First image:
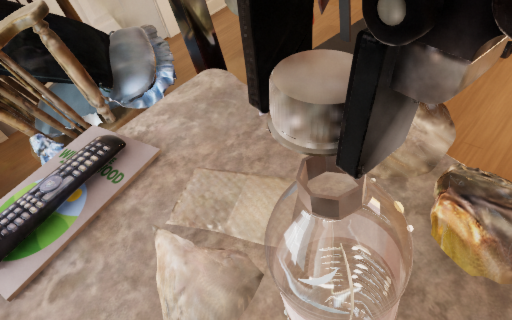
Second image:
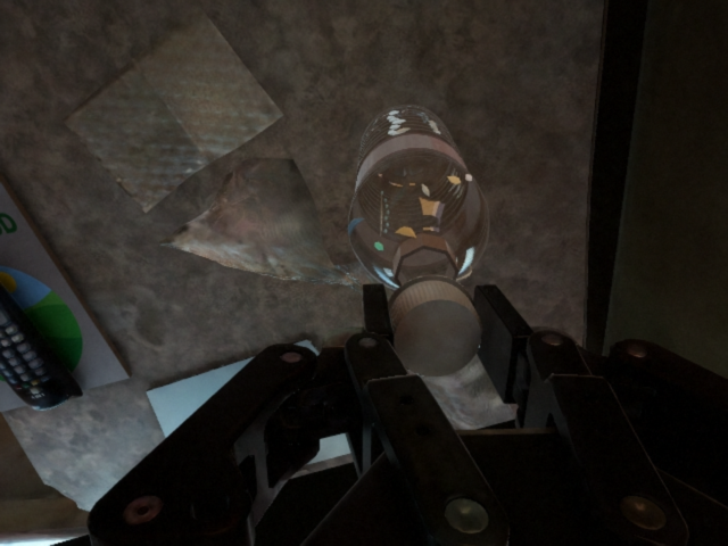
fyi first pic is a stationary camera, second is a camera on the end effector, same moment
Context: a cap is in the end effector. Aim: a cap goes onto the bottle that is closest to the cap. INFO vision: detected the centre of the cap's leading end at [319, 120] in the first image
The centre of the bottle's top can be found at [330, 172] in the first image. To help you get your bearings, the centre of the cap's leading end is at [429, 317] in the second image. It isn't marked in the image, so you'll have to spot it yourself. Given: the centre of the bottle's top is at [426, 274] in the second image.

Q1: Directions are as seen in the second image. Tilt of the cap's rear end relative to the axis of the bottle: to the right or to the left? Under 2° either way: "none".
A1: Right
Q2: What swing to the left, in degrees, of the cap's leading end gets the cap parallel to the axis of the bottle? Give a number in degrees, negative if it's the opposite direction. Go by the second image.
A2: -6
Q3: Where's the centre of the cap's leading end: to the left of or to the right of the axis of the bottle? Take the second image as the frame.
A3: Left
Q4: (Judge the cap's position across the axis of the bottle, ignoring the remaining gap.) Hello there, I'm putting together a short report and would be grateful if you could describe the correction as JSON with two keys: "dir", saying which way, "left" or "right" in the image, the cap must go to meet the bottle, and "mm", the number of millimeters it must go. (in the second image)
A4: {"dir": "right", "mm": 1.2}
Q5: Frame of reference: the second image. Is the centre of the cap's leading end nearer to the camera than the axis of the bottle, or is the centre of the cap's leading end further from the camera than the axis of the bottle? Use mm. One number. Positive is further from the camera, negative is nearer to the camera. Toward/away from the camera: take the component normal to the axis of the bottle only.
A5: +2.5
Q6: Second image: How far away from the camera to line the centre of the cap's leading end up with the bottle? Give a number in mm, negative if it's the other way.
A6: -2.5
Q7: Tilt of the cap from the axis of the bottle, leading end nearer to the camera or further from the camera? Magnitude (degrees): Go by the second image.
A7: Further, 6°
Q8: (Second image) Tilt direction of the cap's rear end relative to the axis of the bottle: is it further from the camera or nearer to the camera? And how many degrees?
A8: Nearer, 6°
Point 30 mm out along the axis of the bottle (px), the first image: [326, 103]
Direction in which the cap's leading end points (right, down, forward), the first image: [0.06, 0.70, 0.71]
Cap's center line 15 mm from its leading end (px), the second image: [437, 338]
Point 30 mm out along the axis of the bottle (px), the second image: [433, 318]
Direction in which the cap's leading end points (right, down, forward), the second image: [-0.04, -0.36, 0.93]
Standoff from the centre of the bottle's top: 25.1 mm
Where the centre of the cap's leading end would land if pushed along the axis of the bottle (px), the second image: [423, 281]
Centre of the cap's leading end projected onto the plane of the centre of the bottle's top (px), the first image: [323, 175]
